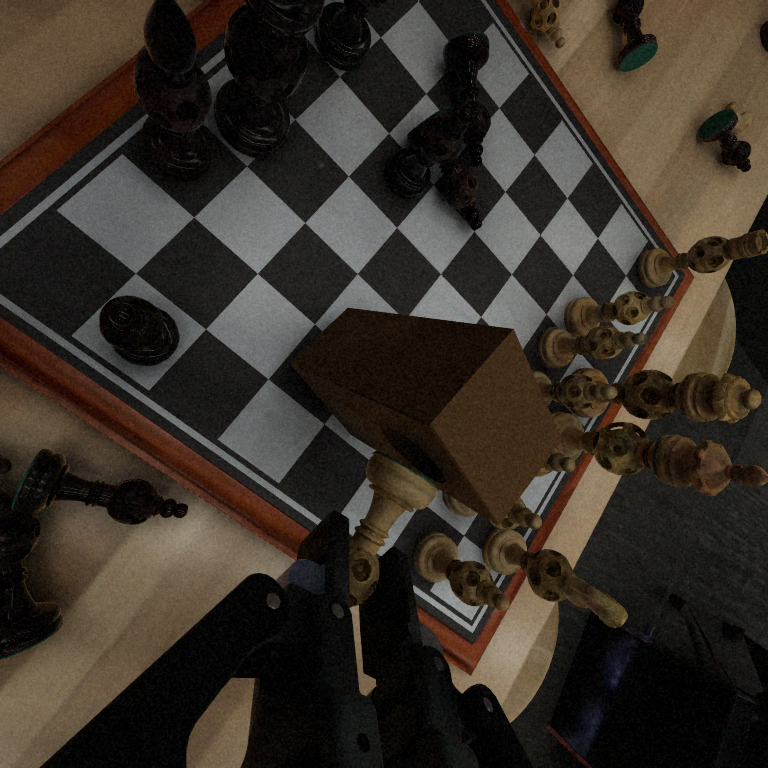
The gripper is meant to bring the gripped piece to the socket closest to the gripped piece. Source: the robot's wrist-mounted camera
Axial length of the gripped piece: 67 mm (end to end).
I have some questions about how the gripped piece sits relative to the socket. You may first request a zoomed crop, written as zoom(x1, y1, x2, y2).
zoom(280, 400, 480, 600)
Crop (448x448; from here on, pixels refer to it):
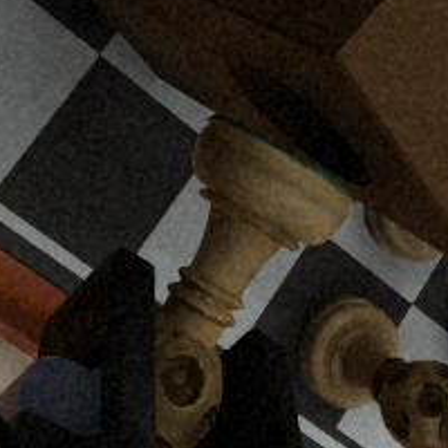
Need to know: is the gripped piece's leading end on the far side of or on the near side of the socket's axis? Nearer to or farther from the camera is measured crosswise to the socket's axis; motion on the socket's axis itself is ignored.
near side
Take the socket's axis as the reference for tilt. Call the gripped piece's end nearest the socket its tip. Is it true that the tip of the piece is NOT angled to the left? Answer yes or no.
no
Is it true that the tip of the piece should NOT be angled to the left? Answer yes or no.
yes
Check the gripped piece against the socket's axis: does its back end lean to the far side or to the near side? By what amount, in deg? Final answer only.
far side, 4 degrees
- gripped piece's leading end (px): (282, 154)
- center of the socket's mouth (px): (295, 121)
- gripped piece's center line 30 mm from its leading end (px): (193, 316)
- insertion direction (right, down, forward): [0.66, -0.69, 0.28]
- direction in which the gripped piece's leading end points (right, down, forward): [0.50, -0.83, 0.25]
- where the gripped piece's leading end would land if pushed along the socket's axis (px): (307, 126)
